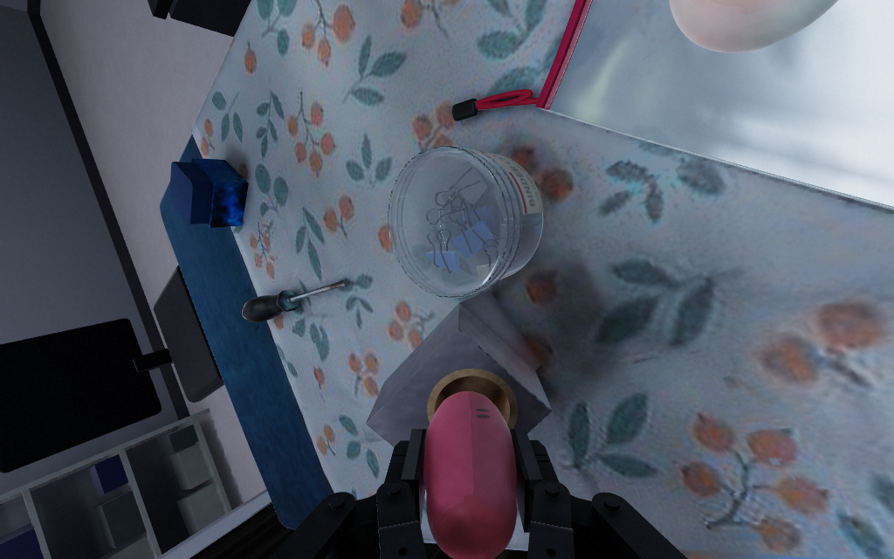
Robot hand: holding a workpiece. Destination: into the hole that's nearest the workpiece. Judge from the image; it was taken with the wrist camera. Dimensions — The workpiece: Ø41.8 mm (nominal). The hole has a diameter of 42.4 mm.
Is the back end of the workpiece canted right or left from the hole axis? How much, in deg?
Right, 0.8 degrees
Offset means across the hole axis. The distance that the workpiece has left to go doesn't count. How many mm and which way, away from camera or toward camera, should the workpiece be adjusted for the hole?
4.2 mm away from the camera.
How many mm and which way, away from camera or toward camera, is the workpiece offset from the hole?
4.2 mm toward the camera.
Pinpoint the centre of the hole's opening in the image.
(472, 410)
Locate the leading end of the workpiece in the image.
(467, 420)
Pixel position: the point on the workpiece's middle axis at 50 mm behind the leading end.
(470, 491)
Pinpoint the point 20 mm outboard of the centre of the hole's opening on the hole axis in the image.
(473, 431)
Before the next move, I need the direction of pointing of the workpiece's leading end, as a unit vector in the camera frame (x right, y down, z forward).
[0.03, -0.20, 0.98]
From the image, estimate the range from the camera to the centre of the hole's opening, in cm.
22.9 cm
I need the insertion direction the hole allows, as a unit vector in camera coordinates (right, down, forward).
[0.04, -0.19, 0.98]
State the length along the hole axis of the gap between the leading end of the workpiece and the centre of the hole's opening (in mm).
16.3 mm
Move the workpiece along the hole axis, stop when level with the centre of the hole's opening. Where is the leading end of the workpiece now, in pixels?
(467, 404)
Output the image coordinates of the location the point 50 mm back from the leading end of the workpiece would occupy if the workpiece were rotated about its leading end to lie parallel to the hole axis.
(468, 490)
